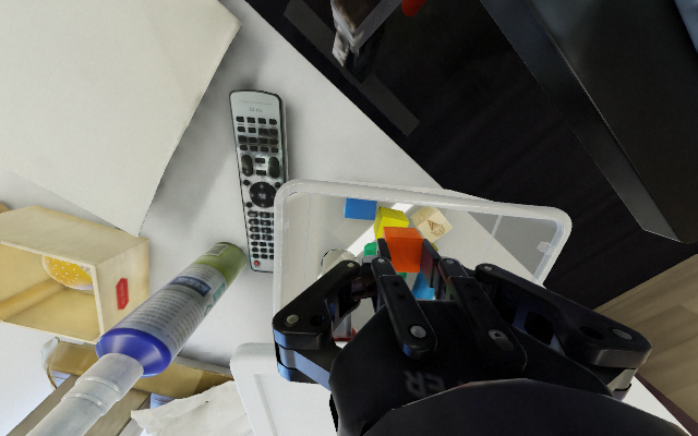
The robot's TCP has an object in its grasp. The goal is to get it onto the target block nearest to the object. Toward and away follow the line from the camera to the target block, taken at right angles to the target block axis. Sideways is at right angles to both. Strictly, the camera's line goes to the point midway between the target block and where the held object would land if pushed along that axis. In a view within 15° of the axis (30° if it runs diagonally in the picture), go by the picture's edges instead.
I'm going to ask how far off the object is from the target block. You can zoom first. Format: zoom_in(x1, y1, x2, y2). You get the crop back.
zoom_in(330, 180, 440, 290)
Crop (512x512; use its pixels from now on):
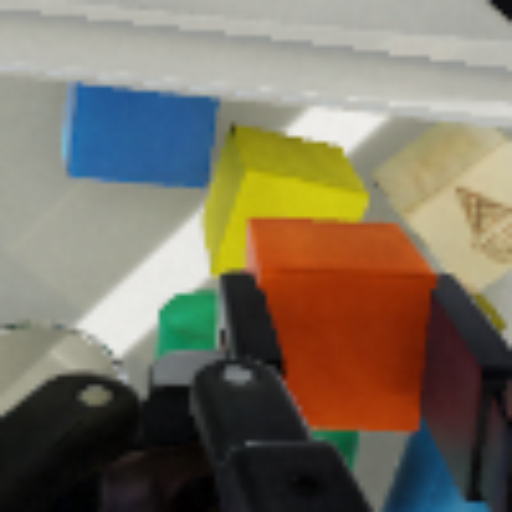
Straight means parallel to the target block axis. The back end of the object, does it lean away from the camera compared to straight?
No
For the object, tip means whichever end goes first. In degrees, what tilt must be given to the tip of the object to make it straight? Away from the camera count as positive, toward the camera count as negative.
-7°
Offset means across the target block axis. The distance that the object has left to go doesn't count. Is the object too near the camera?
Yes
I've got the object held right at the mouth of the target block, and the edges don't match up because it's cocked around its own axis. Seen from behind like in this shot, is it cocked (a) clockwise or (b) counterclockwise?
b
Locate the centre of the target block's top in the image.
(290, 237)
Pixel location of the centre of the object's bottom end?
(315, 290)
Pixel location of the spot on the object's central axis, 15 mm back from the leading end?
(331, 321)
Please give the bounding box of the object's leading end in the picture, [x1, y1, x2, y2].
[236, 214, 399, 363]
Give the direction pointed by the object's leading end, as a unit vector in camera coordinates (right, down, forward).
[0.05, -0.27, 0.96]
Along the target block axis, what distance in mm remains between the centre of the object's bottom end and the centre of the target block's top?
Can't tell exactly at this size: about 23 to 48 mm. A closer look would help.
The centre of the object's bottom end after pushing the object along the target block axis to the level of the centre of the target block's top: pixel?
(278, 207)
